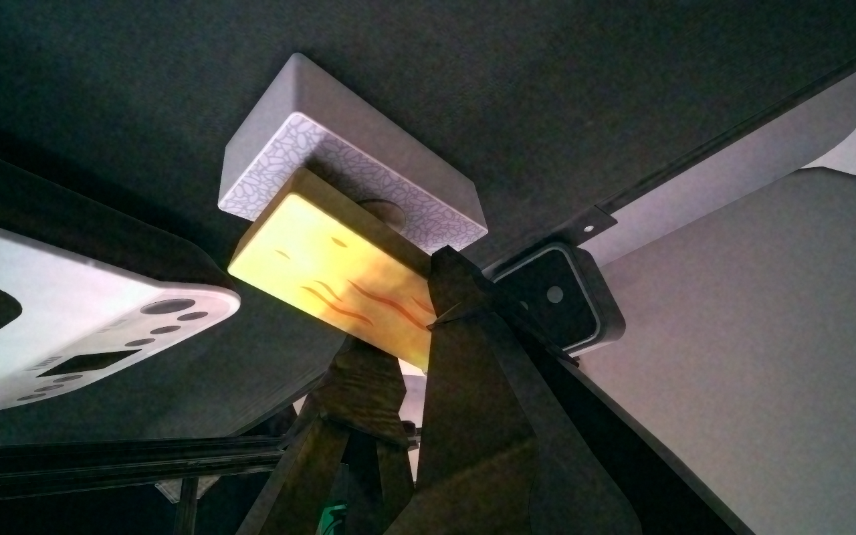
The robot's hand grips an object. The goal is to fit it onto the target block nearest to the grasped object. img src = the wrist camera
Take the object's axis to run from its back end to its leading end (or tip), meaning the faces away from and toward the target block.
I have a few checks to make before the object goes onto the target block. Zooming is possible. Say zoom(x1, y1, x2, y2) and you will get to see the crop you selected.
zoom(160, 50, 570, 460)
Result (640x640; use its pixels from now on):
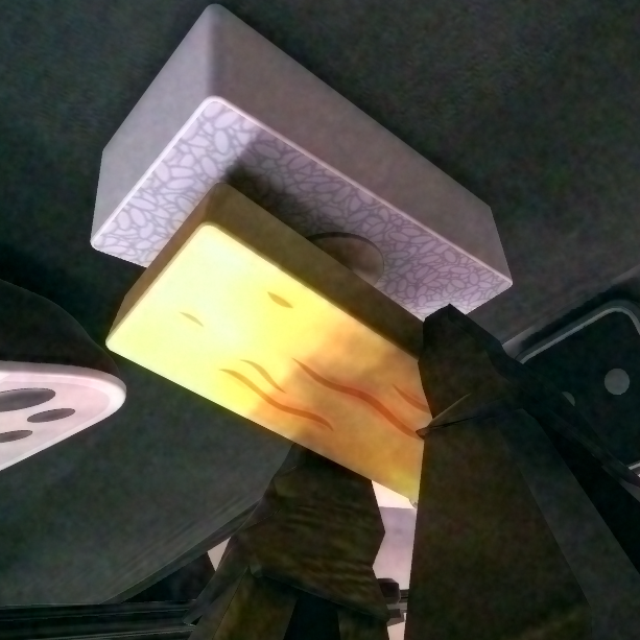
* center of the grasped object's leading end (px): [380, 371]
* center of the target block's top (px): [332, 271]
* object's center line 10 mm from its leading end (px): [381, 417]
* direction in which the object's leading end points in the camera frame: [-0.07, -0.66, 0.75]
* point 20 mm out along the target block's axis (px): [343, 369]
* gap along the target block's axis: 21.2 mm
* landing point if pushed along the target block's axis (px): [364, 268]

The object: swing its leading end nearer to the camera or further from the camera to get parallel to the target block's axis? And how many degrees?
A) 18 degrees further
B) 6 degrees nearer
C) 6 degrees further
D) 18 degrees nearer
D

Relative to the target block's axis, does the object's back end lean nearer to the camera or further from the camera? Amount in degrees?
nearer, 18 degrees

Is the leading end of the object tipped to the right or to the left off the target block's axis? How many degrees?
right, 5 degrees

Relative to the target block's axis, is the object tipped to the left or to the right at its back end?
left
